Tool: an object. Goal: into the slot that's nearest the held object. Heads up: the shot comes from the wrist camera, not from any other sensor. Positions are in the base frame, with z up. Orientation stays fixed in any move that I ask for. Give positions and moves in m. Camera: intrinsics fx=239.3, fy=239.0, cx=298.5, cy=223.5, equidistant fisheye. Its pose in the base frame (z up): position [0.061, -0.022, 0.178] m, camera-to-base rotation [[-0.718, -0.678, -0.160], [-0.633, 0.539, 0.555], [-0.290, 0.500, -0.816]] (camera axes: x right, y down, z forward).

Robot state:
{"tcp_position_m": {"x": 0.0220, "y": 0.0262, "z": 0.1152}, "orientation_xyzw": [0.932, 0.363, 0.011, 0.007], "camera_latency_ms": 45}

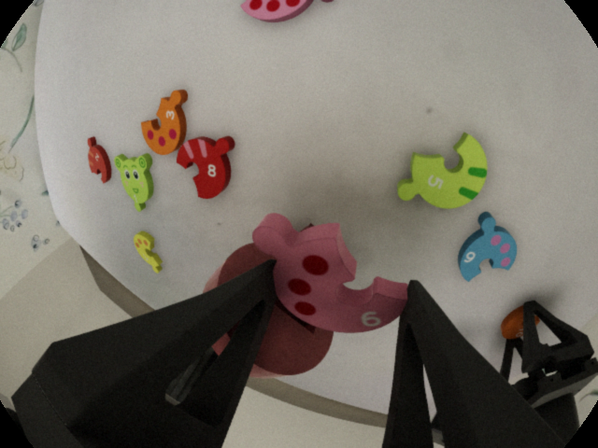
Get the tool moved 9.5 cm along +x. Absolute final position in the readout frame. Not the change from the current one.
{"x": 0.1170, "y": 0.0262, "z": 0.1152}
